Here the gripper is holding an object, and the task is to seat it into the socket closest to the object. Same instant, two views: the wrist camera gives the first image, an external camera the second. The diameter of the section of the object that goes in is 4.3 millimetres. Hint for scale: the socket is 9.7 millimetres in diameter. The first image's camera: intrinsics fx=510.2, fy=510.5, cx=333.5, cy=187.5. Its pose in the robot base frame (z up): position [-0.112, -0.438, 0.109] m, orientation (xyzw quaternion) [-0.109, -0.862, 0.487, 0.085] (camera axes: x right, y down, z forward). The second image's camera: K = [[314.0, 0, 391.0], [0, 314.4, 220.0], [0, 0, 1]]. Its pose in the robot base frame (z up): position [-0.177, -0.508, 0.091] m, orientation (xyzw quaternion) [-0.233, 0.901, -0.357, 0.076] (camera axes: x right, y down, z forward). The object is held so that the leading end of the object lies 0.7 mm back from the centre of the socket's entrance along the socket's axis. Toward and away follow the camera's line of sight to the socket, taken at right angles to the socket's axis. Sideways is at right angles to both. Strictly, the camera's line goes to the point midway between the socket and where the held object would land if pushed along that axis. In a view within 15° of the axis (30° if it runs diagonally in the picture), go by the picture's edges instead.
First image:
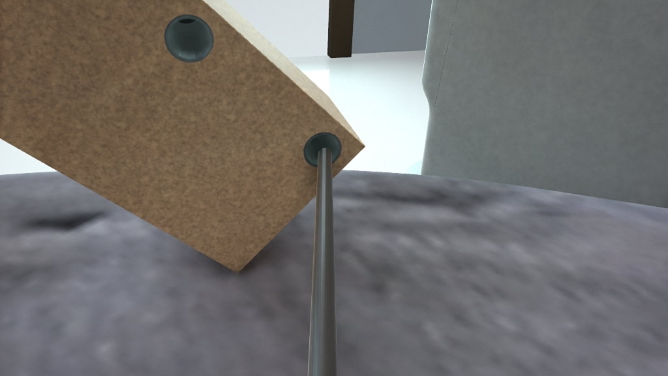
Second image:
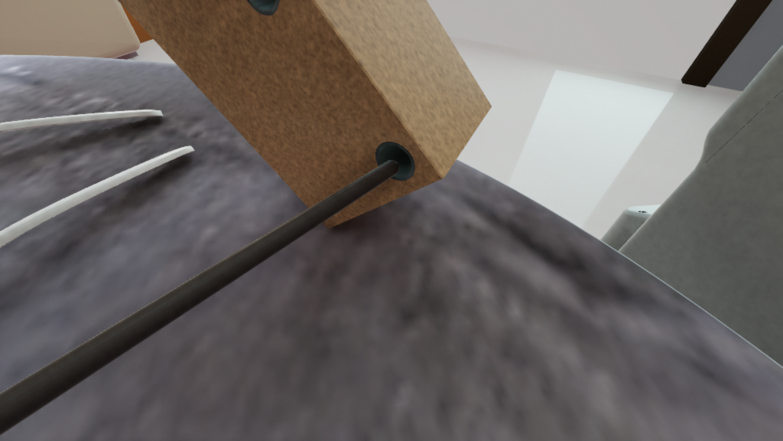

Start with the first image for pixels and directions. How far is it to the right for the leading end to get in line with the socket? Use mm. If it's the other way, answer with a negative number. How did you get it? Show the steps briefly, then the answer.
Leading end at (324, 152), socket at (322, 150)
Gap along the axis ≈ 0.7 mm
Pushed straight in, it lands at (324, 151)
Its miss has a component of 1.0 px to the right
Scale that way ≈ 3.41 px/mm
Offset = 1.0 / 3.41 = 0.3 mm
Final answer: -0.3
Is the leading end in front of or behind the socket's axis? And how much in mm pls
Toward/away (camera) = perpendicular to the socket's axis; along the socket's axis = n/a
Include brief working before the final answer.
The first image: leading end at (324, 152), socket at (322, 150)
The second image: leading end at (395, 165), socket at (394, 162)
Let g be the gap along the axis, d the offset away from the first image's camera, and s the offset to the right in the first image
s ≈ 0.3 mm
In the first image it looks 0.9 mm out along the axis: 0.51 g + 0.86 d = 0.9
In the second image it looks 0.7 mm across the axis (right is positive): 0.86 d + 0.52 s = 0.7
Solving: g = 0.7 mm, d = 0.6 mm
Final answer: behind, 0.6 mm
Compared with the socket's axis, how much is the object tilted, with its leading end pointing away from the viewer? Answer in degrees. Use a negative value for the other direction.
7
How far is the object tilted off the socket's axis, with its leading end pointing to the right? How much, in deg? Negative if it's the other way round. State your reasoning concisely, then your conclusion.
Leading end at (324, 152)
50 mm back along its center line: (323, 260)
If it were straight, that would be at (385, 257)
The difference has a component of 54.3 px to the left
At about 4.76 px/mm, that's 54.3 / 4.76 = 11.4 mm
Its back end leans asin(11.4 / 50) = 13° that way, so its leading end points to the right
Final answer: 13
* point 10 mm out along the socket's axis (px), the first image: (331, 166)
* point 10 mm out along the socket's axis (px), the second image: (375, 184)
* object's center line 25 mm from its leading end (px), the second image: (316, 215)
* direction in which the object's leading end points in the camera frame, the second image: [0.69, -0.52, 0.51]
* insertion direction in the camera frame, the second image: [0.47, -0.64, 0.61]
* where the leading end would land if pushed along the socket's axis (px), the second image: (396, 163)
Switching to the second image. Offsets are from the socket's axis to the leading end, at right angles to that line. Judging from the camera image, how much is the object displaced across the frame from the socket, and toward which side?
0.7 mm toward the right
